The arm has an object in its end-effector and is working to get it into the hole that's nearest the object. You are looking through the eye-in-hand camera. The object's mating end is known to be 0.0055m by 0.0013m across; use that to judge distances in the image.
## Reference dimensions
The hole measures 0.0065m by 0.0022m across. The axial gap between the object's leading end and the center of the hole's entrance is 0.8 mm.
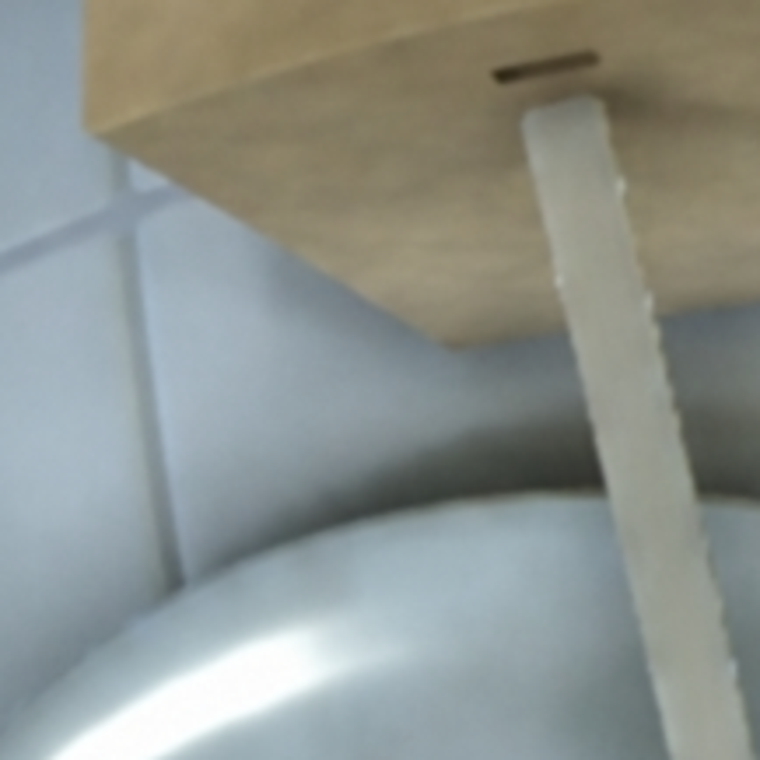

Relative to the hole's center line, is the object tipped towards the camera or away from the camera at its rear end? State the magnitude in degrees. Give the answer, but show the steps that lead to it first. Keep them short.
If it were straight, the object would be seen about 65° from end-on
It's seen about 71° from end-on
Its rear end leans 71 - 65 = 6° away from the camera, so its leading end points towards the camera
Answer: Away, 6 degrees

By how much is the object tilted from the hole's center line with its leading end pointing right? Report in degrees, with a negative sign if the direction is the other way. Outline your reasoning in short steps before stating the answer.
Leading end at (560, 105)
30 mm back along its center line: (661, 550)
If it were straight, that would be at (610, 557)
The difference has a component of 52.7 px right
At about 16.31 px/mm, that's 52.7 / 16.31 = 3.2 mm
Its rear end leans asin(3.2 / 30) = 6° that way, so its leading end points left
Answer: -6

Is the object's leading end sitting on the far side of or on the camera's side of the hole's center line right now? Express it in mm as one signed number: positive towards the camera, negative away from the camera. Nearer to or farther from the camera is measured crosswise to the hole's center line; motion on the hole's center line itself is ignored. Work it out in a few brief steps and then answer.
Leading end at (560, 105), hole at (546, 67)
Gap along the axis ≈ 0.8 mm
Pushed straight in, it lands at (559, 94)
Its miss has a component of 28.7 px away from the camera
Scale that way ≈ 6.66 px/mm
Offset = 28.7 / 6.66 = 4.3 mm
Answer: -4.3

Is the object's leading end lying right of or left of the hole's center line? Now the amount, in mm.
Right, 0.6 mm

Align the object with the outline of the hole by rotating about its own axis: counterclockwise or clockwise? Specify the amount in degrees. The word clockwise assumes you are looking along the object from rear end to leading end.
Clockwise, 1 degree
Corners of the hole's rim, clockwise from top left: (489, 71), (595, 49), (603, 64), (499, 84)
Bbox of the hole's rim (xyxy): [489, 49, 603, 84]
